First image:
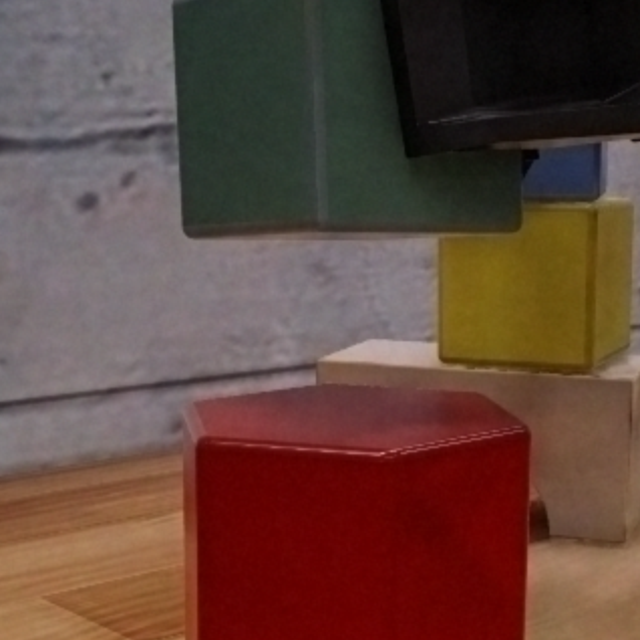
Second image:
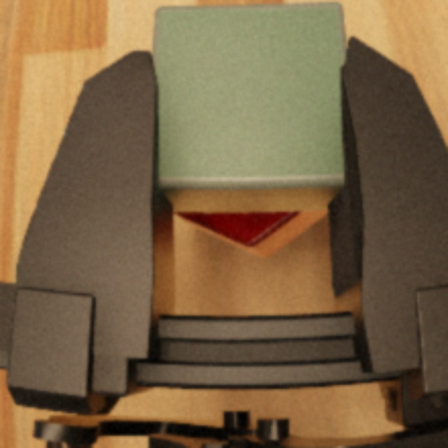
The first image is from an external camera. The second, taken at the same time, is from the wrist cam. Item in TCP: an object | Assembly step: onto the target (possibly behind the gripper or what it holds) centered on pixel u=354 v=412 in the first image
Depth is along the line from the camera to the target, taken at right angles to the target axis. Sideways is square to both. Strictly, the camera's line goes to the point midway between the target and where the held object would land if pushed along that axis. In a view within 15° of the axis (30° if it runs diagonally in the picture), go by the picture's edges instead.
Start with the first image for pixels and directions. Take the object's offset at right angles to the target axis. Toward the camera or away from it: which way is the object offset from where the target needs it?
Away

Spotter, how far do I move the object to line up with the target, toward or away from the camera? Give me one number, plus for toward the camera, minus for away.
+5.5 mm

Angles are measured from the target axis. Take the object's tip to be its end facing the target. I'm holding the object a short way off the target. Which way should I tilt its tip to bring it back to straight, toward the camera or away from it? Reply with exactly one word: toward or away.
away

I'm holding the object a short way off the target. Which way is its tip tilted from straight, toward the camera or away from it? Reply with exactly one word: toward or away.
toward
